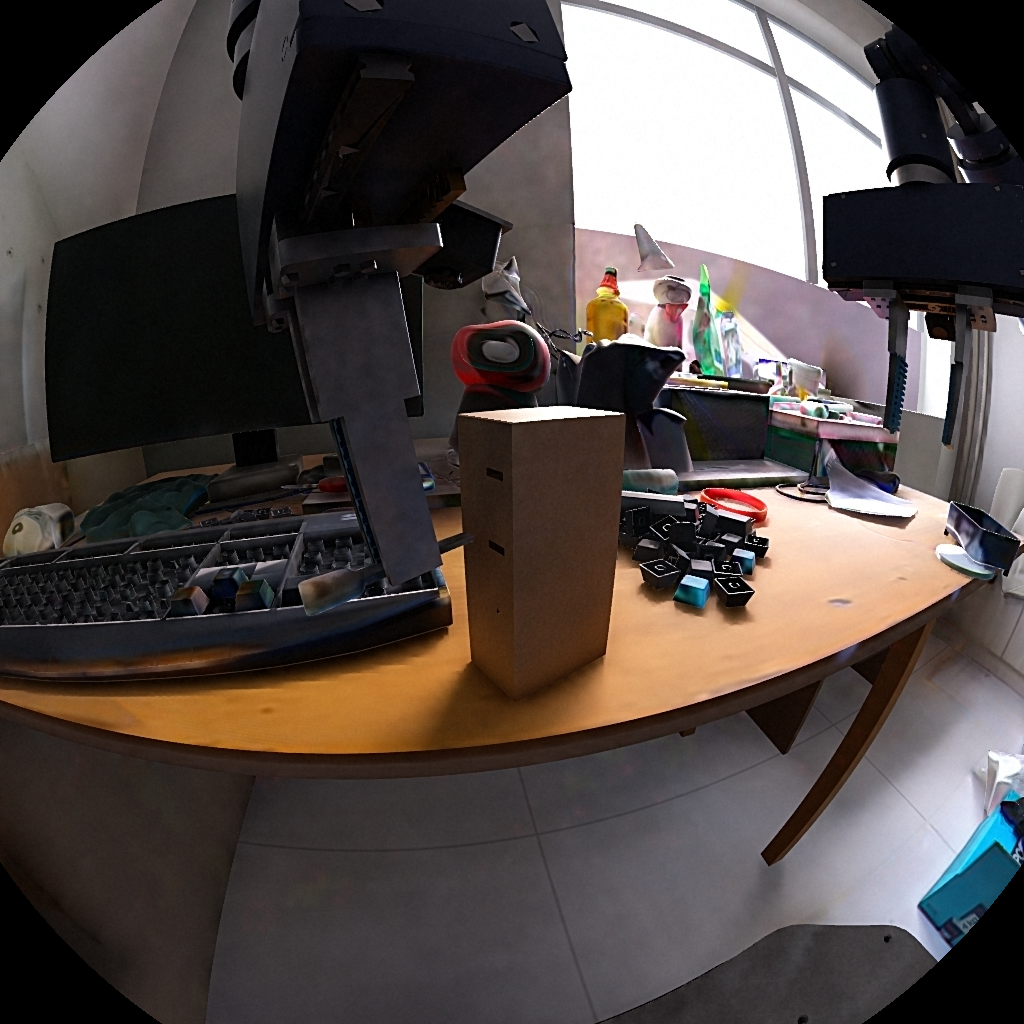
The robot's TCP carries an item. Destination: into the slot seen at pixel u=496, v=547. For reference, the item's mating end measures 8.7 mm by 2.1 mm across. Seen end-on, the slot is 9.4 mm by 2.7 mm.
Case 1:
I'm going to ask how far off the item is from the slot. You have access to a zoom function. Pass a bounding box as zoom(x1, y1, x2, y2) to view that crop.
zoom(420, 480, 520, 580)
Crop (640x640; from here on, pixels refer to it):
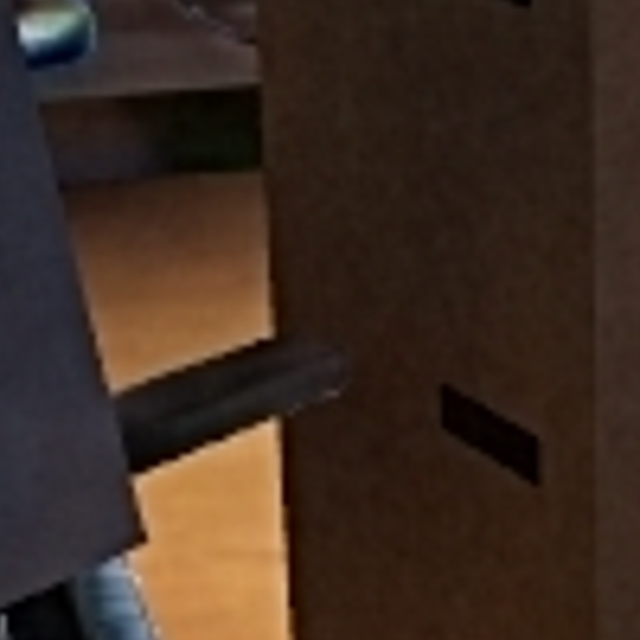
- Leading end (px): [331, 353]
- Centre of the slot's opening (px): [488, 432]
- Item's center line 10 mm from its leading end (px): [166, 416]
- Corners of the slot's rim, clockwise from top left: [438, 379], [540, 438], [540, 488], [440, 427]
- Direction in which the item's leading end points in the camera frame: [0.80, -0.29, 0.53]
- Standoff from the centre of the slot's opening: 4.0 mm
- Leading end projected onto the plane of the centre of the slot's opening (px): [395, 337]
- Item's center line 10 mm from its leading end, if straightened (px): [162, 397]
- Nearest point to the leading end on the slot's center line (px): [423, 451]
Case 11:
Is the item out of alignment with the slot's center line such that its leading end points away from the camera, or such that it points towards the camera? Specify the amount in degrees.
Towards, 1°
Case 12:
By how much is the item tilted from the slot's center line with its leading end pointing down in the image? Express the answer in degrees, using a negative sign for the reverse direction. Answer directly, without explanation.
-6
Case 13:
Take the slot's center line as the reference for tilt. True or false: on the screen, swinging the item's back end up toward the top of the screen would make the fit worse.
False
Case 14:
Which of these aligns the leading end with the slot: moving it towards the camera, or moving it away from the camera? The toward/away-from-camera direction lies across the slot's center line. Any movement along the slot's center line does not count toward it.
Towards
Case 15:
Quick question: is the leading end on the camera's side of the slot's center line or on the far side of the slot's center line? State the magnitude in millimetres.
Far side, 7.0 mm
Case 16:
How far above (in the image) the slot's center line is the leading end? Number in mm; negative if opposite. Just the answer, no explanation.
6.1
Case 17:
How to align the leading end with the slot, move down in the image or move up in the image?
Down
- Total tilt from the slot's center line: 6°
